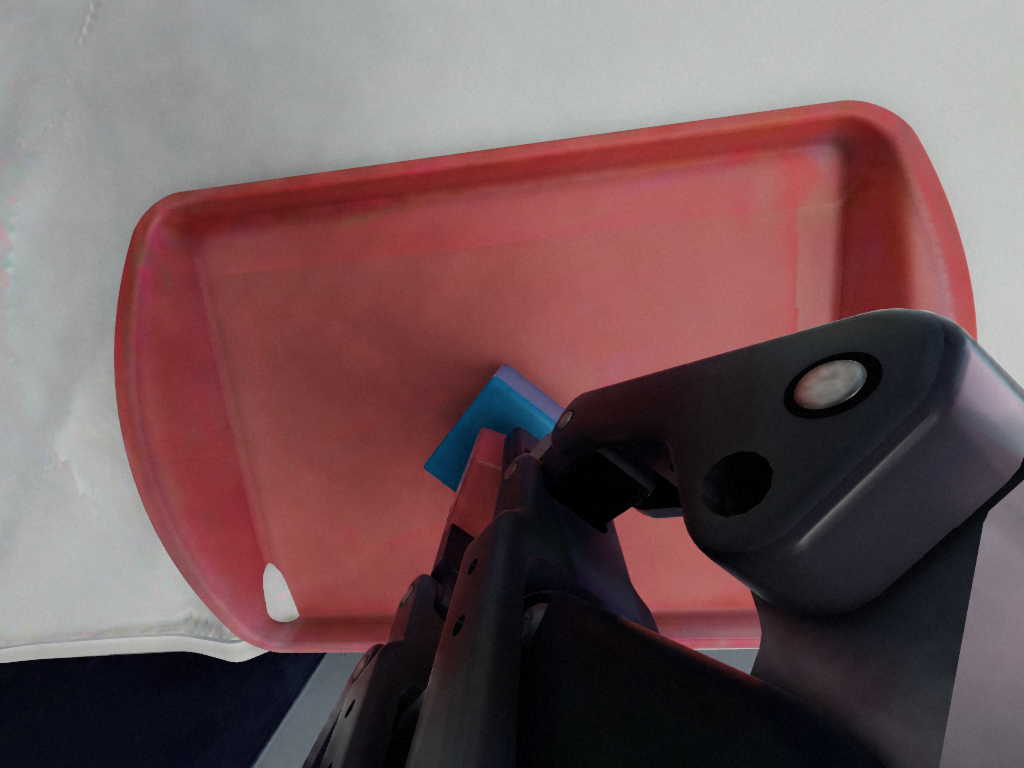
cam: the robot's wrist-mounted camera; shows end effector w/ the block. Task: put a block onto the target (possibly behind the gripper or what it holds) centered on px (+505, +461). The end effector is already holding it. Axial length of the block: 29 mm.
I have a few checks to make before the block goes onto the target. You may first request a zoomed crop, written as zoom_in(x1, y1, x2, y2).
zoom_in(360, 310, 650, 600)
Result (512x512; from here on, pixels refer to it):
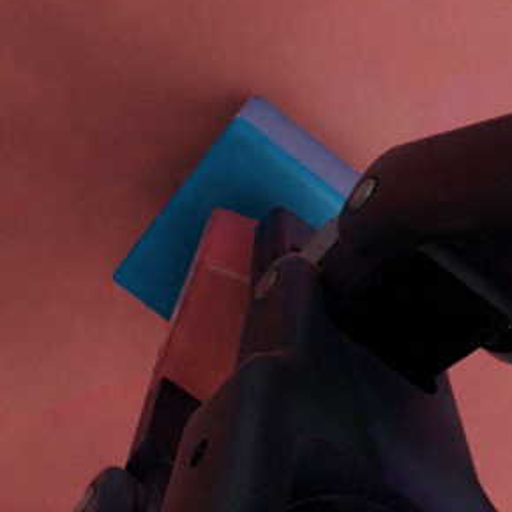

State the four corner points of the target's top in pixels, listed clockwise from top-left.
(235, 115), (412, 253), (275, 406), (108, 280)

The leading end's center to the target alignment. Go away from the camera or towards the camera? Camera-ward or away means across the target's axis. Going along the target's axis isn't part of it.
Towards

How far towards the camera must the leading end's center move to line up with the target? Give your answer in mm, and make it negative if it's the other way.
2.8

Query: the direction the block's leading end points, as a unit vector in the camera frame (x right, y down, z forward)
[-0.01, -0.19, 0.98]

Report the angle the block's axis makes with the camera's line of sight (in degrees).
25

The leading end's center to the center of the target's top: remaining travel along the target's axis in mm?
2.6 mm

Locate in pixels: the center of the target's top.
(256, 267)

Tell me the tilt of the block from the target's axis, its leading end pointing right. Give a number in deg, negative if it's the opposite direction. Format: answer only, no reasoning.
-5

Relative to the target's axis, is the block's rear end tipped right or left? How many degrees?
5 degrees right

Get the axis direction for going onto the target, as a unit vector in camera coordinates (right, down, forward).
[0.07, -0.17, 0.98]

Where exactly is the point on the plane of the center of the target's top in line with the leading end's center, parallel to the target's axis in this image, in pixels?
(254, 278)

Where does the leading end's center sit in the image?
(253, 283)

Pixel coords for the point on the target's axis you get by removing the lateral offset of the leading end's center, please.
(255, 271)

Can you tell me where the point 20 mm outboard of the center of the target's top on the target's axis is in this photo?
(247, 306)

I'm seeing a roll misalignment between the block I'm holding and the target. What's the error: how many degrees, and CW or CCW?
17° CCW

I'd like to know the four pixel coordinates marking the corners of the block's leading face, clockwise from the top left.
(214, 203), (337, 247), (290, 359), (170, 318)
